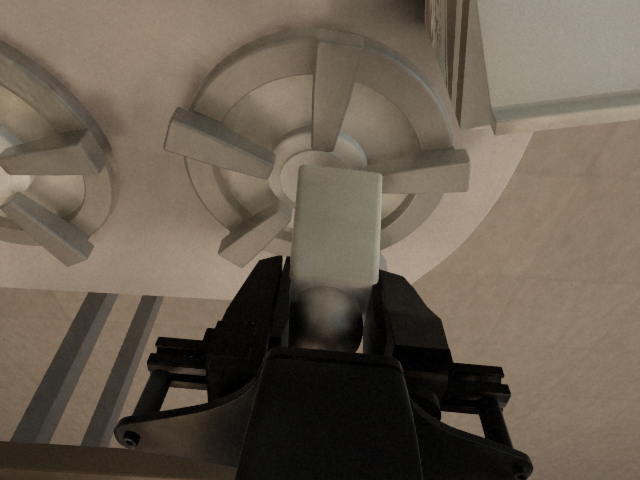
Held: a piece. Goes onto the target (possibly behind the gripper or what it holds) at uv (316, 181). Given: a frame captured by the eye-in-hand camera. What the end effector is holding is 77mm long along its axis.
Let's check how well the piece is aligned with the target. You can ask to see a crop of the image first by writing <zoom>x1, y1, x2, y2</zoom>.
<zoom>170, 90, 500, 420</zoom>
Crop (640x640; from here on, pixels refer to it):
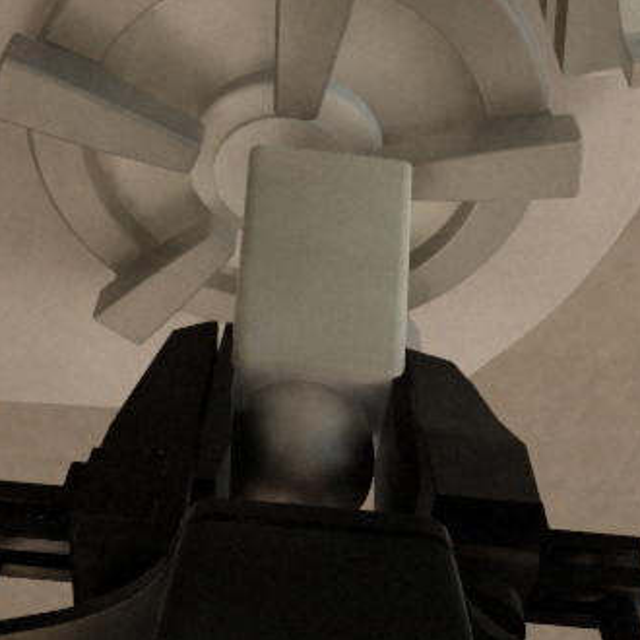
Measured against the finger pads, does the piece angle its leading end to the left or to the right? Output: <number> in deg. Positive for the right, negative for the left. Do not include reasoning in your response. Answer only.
0
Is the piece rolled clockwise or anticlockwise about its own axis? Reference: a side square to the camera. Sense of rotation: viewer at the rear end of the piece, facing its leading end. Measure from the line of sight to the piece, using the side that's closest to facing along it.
clockwise
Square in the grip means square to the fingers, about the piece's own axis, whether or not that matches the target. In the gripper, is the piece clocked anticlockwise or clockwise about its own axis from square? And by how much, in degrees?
clockwise, 2°
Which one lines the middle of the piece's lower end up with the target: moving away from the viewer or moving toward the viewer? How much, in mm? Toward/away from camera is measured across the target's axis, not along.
away, 7.4 mm
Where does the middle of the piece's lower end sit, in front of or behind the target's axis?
in front
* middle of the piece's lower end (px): (322, 213)
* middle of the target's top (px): (283, 178)
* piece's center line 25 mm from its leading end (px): (317, 293)
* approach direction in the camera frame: [0.05, -0.72, 0.69]
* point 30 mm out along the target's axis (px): (276, 261)
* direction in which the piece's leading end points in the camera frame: [0.07, -0.72, 0.69]
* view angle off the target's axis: 38°
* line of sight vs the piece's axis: 41°
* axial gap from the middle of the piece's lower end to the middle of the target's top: 21.1 mm
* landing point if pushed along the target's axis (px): (324, 156)
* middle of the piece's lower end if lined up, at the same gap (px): (278, 235)
